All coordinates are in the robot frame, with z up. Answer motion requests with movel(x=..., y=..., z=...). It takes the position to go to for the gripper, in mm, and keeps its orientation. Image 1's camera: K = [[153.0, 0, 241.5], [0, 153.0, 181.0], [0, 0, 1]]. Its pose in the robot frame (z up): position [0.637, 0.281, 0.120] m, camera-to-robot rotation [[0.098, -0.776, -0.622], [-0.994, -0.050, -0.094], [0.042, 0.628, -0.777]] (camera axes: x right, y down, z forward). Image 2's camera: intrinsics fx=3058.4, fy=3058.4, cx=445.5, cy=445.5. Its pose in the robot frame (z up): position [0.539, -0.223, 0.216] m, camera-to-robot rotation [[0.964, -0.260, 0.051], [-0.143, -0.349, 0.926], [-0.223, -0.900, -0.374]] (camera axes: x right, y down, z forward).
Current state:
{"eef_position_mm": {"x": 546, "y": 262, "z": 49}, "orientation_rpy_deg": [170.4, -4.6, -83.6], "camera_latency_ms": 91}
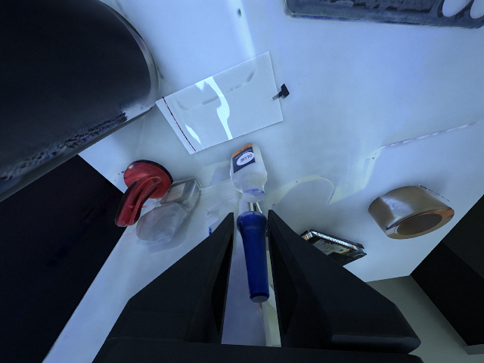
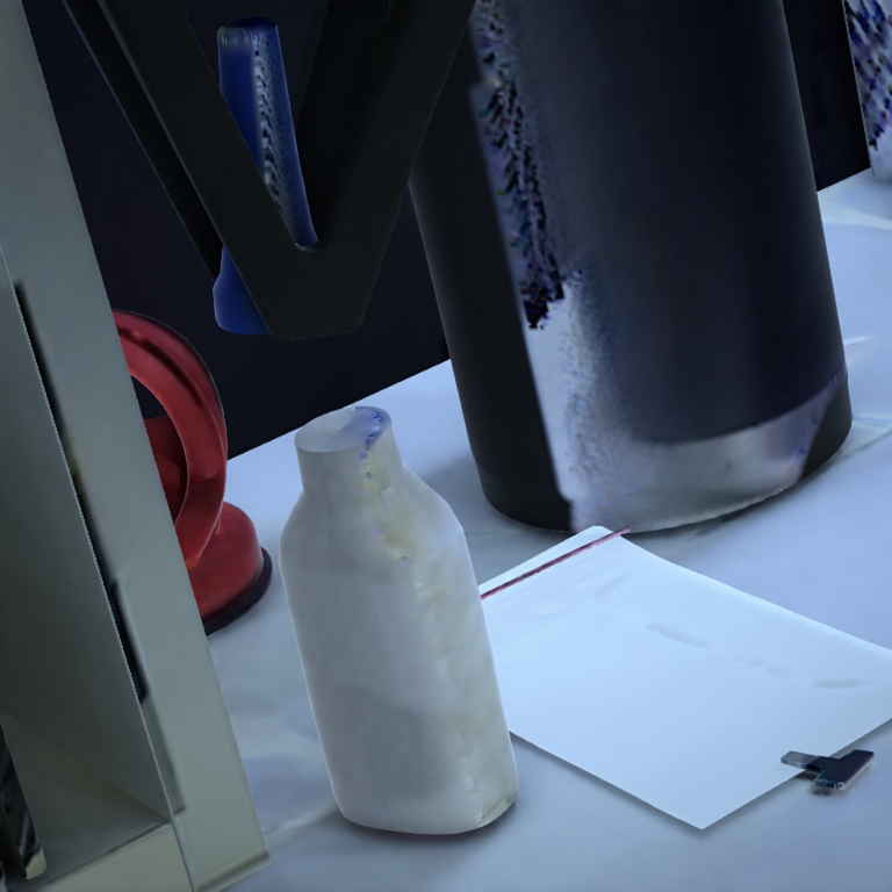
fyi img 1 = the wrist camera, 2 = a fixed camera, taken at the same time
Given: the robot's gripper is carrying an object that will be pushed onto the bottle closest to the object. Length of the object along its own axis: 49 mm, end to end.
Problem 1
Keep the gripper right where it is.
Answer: movel(x=546, y=262, z=49)
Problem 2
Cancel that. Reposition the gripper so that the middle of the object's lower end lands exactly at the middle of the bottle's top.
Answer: movel(x=551, y=259, z=28)
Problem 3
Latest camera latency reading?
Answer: 91 ms
